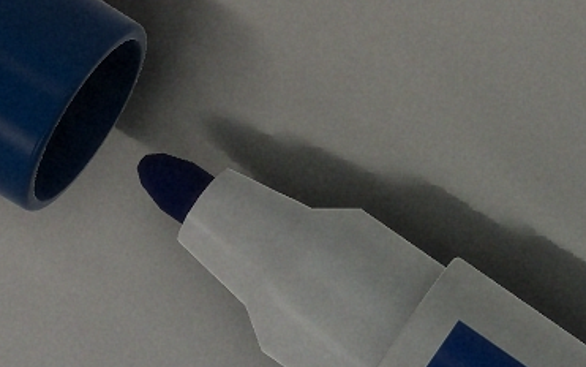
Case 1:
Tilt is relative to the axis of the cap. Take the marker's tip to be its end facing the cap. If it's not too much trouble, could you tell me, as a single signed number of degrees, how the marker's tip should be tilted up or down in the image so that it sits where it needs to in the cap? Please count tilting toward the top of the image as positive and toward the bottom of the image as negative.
-3°

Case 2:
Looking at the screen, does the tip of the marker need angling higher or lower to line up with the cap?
Lower

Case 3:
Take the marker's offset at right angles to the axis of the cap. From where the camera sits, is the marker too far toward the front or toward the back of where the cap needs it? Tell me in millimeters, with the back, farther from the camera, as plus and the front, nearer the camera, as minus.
+2.7 mm

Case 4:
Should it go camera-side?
Yes.

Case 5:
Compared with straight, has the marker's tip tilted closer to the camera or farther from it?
Farther from the camera.

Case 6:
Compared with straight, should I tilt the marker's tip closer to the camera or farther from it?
Closer to the camera.
